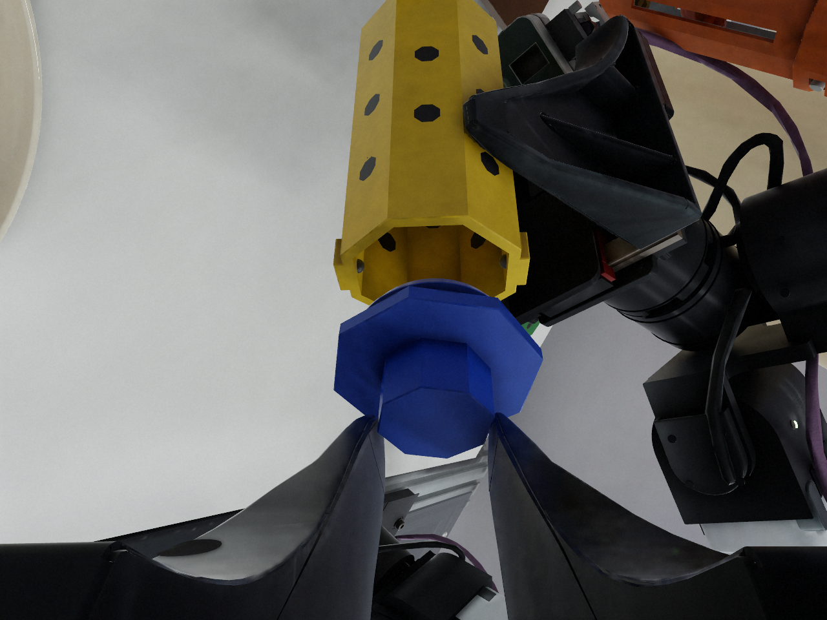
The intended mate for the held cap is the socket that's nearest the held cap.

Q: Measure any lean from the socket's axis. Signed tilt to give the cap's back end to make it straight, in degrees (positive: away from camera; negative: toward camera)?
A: +15°
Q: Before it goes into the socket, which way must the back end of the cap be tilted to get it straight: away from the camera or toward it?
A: The back end must be tilted 15° away from the camera.
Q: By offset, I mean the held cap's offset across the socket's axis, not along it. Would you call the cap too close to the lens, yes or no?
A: Yes
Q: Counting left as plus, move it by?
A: 1 mm
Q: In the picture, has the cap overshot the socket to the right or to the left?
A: It has overshot to the right.
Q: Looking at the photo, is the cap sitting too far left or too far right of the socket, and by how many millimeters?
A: Too far right, 1 mm
